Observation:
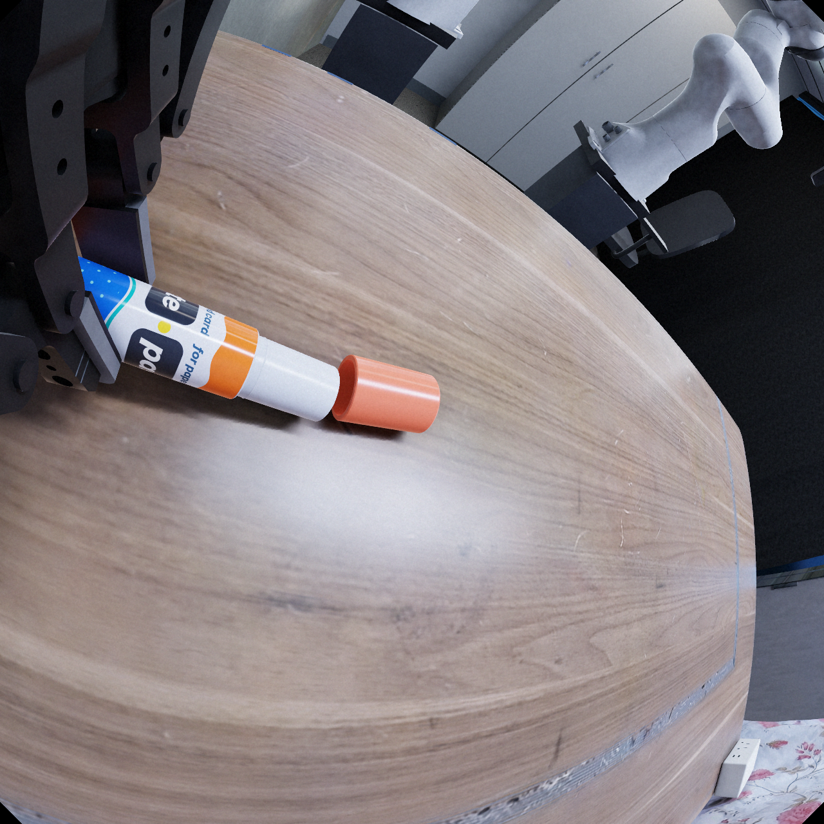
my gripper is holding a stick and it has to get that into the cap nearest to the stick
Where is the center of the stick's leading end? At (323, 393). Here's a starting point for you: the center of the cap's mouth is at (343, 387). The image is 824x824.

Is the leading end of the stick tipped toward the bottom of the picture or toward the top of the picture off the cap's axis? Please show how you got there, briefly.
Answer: Leading end at (323, 393)
50 mm back along its center line: (190, 344)
If it were straight, that would be at (183, 366)
The difference has a component of 22.9 px toward the top of the picture
At about 3.19 px/mm, that's 22.9 / 3.19 = 7.2 mm
Its back end leans asin(7.2 / 50) = 8° that way, so its leading end points toward the bottom of the picture
Answer: Down
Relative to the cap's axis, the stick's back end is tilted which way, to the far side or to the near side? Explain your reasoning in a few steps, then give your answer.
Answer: If it were straight, the stick would be seen about 73° from end-on
It's seen about 63° from end-on
Its back end leans 73 - 63 = 10° to the near side, so its leading end points to the far side
Answer: Near side
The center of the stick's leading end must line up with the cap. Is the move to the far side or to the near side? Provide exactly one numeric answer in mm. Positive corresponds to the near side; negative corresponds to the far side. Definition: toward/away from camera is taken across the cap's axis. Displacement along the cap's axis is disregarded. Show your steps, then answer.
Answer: Leading end at (323, 393), cap at (343, 387)
Gap along the axis ≈ 7.9 mm
Pushed straight in, it lands at (343, 397)
Its miss has a component of 2.9 px to the near side
Scale that way ≈ 0.94 px/mm
Offset = 2.9 / 0.94 = 3.1 mm
Answer: -3.1
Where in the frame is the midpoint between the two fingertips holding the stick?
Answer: (102, 312)
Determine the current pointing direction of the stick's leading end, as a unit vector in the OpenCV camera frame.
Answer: [0.72, 0.28, 0.64]
